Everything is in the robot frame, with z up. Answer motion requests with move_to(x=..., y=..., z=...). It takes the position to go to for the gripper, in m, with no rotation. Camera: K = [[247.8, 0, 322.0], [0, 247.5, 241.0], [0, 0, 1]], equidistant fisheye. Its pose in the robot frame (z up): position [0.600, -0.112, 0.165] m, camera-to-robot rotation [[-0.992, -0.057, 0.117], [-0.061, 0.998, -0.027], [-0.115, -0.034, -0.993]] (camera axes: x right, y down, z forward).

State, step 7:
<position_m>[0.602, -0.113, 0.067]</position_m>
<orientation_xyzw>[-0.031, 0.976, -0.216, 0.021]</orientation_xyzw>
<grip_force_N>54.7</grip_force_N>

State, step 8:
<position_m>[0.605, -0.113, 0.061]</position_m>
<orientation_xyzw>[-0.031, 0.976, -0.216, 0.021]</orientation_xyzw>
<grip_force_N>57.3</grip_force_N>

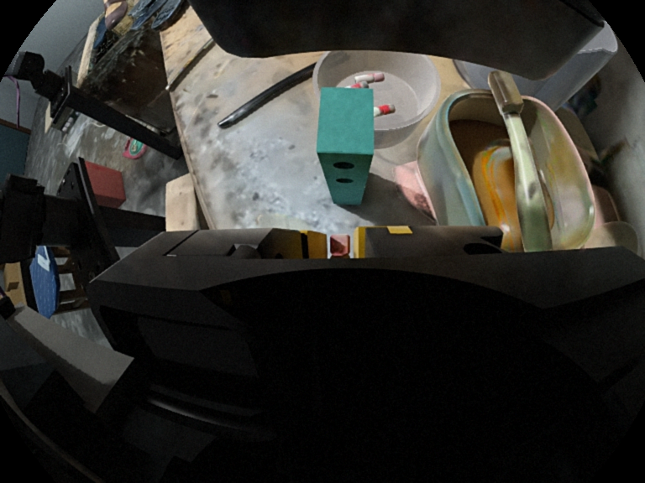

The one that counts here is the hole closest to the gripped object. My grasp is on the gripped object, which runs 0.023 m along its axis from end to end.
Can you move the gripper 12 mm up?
move_to(x=0.605, y=-0.113, z=0.073)

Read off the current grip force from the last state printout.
57.3 N
